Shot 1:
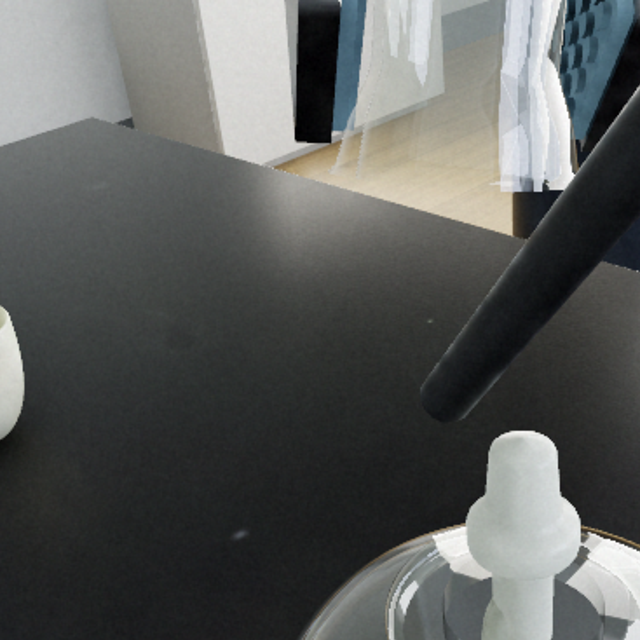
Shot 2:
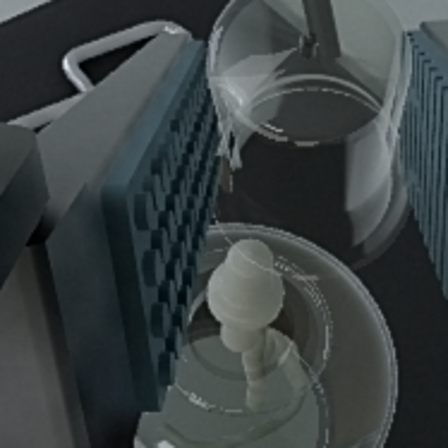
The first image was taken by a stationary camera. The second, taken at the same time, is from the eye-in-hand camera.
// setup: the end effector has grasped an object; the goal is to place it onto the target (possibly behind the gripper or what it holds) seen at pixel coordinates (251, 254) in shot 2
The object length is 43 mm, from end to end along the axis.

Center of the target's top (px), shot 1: [522, 440]
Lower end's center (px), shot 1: [455, 181]
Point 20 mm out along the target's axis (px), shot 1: [522, 322]
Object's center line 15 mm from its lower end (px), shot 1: [464, 64]
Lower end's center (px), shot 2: [311, 181]
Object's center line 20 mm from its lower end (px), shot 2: [310, 128]
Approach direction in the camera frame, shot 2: [-0.12, 0.52, 0.84]
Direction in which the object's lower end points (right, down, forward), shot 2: [0.03, 0.28, 0.96]
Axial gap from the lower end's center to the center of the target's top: 37.9 mm
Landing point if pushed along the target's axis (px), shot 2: [286, 290]
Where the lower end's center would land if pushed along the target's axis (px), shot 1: [464, 414]

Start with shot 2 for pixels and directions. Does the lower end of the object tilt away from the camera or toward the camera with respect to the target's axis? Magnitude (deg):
16.4° away

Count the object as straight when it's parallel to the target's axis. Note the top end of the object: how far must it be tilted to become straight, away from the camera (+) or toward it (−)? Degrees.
16.4°

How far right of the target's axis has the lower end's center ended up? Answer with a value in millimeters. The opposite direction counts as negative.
8.8

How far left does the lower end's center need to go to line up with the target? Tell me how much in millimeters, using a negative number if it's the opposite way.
8.8

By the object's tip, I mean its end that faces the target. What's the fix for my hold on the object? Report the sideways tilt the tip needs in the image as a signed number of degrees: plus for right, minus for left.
-6.1°

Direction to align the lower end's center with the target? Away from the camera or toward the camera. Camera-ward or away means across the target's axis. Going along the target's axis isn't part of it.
Away

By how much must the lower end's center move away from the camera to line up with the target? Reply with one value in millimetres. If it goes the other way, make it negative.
7.3
